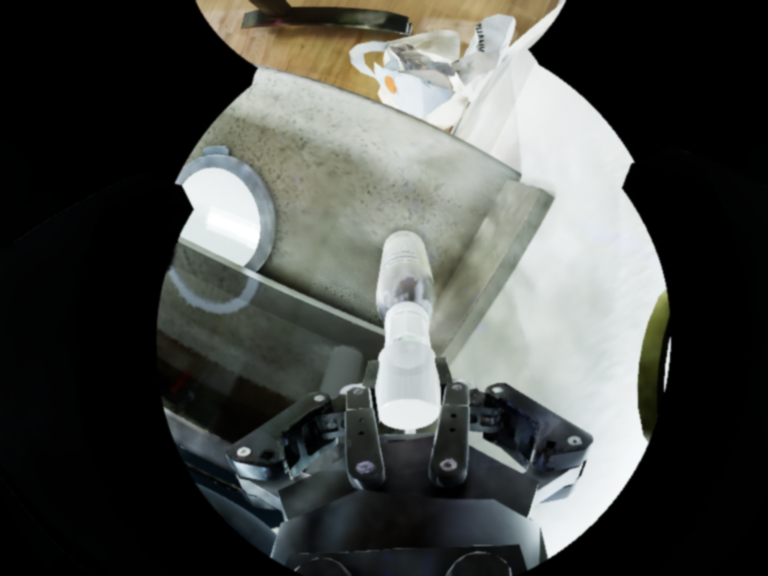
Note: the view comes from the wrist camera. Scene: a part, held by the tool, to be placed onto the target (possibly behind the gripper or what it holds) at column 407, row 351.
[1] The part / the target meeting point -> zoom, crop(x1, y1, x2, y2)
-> crop(330, 320, 460, 450)
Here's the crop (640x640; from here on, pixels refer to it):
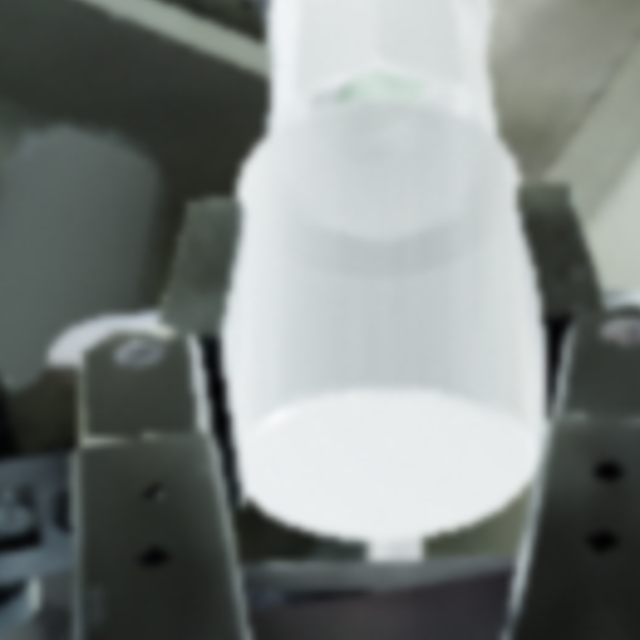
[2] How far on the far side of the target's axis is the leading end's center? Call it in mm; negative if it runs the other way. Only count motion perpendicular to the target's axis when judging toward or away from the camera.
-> 1.6
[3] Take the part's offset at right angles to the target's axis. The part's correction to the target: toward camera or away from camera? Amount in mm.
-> Toward camera, 1.6 mm.
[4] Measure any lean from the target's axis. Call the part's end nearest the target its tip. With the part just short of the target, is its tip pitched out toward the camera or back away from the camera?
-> Out toward the camera
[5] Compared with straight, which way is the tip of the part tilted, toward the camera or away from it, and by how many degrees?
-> Toward the camera, 10°
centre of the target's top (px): (381, 156)
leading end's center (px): (379, 197)
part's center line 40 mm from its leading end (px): (386, 465)
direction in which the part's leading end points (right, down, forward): [0.03, -0.57, 0.82]
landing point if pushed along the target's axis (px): (378, 166)
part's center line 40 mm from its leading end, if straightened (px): (383, 429)
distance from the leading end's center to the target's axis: 1.7 mm
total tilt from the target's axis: 10 degrees
